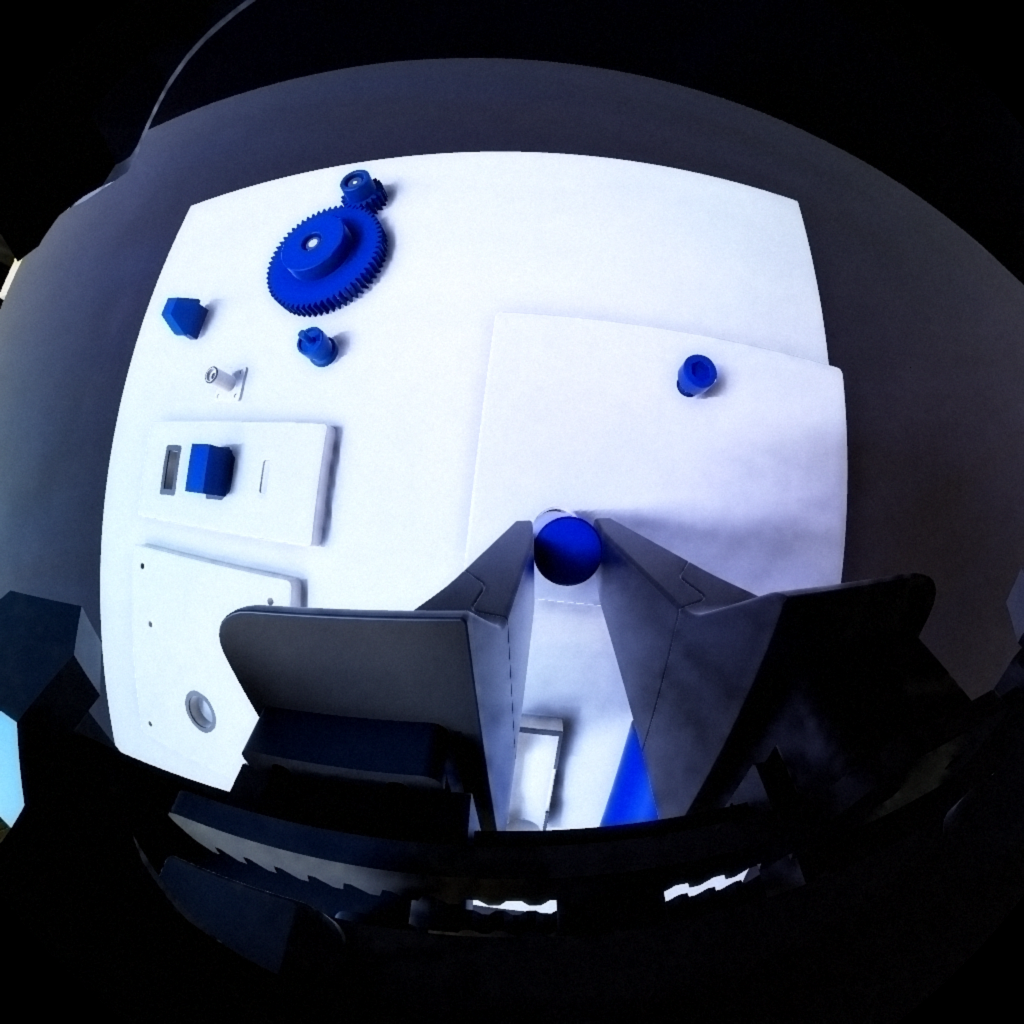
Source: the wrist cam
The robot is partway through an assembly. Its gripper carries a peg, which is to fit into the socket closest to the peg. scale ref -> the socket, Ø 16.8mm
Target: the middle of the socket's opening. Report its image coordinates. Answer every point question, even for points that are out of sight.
(557, 530)
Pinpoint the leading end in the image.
(553, 534)
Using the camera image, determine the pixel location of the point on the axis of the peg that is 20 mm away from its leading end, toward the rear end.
(557, 540)
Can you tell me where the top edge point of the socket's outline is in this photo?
(557, 506)
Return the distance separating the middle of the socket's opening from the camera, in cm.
15.2 cm
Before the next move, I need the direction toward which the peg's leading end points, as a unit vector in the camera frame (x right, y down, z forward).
[0.02, -0.03, 1.00]
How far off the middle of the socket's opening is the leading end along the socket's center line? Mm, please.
Can't tell exactly from nearly end-on: roughly 0 to 15 mm. A side view would help.
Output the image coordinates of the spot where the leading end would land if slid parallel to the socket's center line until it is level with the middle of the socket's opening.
(552, 534)
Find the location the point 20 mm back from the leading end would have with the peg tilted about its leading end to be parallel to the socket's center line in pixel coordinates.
(554, 534)
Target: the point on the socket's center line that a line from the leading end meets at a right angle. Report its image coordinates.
(557, 530)
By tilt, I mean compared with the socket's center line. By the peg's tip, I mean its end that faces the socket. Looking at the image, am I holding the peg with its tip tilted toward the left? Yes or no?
Yes
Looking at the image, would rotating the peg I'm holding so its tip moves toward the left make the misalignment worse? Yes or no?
Yes
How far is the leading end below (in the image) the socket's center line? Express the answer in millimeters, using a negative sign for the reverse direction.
1
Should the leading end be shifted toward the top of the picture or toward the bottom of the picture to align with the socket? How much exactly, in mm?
up, 1 mm
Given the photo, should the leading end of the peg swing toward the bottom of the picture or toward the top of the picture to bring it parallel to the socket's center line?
down
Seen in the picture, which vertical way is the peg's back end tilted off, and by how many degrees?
Down, 5°
